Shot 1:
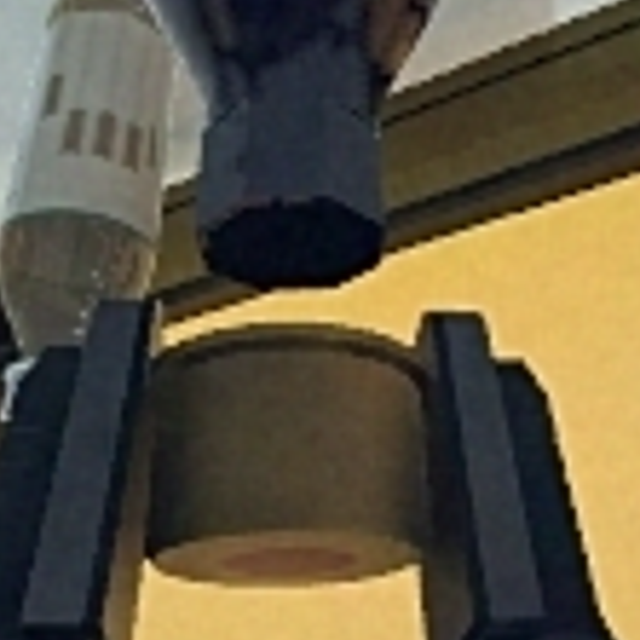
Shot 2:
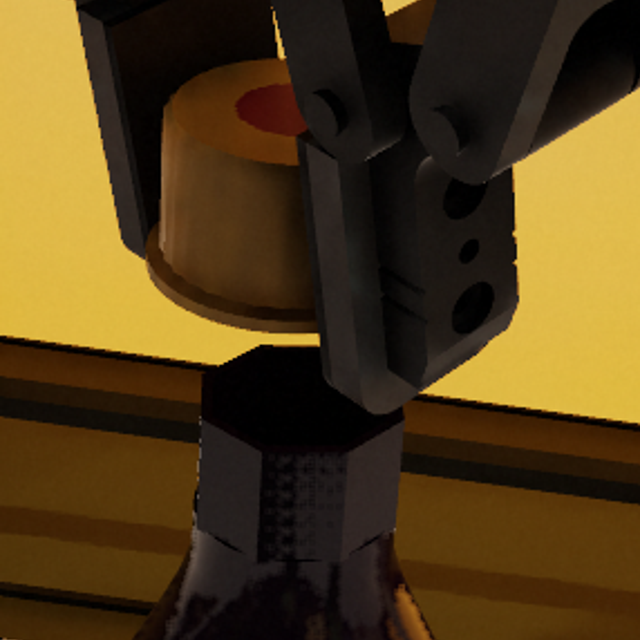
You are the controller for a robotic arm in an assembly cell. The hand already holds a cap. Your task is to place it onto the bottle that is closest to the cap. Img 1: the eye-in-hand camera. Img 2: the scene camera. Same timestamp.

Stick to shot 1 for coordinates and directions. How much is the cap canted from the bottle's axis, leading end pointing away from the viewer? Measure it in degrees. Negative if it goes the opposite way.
0
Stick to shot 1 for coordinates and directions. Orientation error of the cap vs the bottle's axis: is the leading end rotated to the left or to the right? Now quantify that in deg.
0 deg
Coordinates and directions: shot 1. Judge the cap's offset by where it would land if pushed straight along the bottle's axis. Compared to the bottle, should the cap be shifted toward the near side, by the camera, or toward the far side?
Toward the far side, 3.5 mm.
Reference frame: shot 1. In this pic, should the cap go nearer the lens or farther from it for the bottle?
Farther
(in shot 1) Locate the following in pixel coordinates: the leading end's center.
(291, 383)
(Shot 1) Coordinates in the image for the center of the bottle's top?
(292, 249)
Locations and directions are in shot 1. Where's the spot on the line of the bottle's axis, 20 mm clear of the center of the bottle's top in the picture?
(290, 391)
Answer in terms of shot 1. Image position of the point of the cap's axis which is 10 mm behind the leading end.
(290, 468)
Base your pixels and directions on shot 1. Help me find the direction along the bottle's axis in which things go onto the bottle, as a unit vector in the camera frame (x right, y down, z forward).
[-0.04, -0.85, 0.53]
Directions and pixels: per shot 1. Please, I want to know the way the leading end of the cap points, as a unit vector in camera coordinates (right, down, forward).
[-0.04, -0.85, 0.53]
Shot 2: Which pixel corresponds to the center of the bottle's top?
(303, 395)
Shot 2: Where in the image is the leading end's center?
(289, 261)
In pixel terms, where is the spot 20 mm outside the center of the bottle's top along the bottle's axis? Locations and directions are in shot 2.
(312, 255)
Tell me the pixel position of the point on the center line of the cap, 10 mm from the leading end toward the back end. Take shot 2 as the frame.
(293, 186)
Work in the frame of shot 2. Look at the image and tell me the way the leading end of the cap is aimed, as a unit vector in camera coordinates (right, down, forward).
[-0.13, 0.89, 0.43]
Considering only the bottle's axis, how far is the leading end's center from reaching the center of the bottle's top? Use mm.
20.4 mm
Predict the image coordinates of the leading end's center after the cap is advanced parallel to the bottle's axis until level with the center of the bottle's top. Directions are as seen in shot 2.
(281, 405)
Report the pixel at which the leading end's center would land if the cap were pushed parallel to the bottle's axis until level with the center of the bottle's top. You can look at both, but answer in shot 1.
(293, 235)
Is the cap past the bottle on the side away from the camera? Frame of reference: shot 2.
No
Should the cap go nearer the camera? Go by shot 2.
No
